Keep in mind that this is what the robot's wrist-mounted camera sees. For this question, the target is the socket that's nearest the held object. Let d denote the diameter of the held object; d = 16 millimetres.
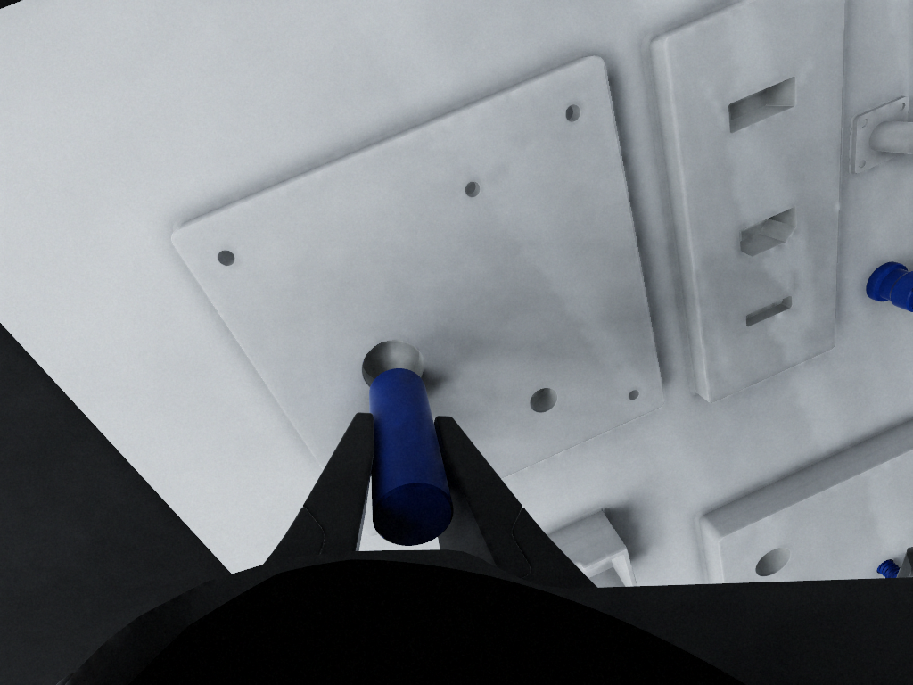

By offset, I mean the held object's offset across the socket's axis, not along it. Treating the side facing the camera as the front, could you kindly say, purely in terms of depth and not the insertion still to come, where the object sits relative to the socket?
Behind it

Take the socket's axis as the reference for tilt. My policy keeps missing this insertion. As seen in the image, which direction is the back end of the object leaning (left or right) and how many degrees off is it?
Left, 3 degrees

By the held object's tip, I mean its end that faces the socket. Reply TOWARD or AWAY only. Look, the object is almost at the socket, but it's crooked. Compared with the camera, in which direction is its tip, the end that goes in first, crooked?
AWAY
